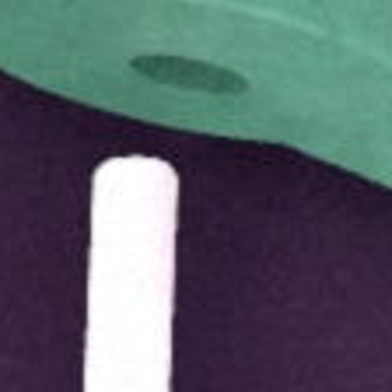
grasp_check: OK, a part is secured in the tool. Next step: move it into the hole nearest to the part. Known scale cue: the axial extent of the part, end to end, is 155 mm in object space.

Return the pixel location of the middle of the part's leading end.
(136, 166)
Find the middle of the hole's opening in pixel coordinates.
(188, 74)
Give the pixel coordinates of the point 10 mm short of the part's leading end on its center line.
(132, 261)
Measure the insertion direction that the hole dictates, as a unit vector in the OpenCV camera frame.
[0.22, -0.97, -0.03]
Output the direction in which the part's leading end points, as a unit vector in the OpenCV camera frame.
[0.05, -1.00, 0.07]
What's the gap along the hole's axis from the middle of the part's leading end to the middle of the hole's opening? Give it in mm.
10.0 mm
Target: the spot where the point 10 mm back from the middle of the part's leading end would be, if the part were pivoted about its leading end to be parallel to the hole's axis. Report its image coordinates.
(114, 260)
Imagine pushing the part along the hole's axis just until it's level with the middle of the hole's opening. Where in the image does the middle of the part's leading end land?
(158, 71)
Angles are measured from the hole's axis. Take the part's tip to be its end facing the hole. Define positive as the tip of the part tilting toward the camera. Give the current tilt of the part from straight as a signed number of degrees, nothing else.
-5
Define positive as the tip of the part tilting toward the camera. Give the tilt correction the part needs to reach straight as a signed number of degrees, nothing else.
5
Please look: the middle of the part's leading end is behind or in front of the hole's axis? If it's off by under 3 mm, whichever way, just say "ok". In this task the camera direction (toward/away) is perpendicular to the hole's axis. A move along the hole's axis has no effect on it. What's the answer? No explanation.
ok
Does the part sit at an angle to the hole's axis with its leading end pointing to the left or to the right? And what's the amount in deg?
10° left
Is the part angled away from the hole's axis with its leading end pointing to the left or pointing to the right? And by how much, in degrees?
10° left
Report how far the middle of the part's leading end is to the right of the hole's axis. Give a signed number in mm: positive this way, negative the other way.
-3.1
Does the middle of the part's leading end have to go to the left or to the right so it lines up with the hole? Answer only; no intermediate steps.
Right
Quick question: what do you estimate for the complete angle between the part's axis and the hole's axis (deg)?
11
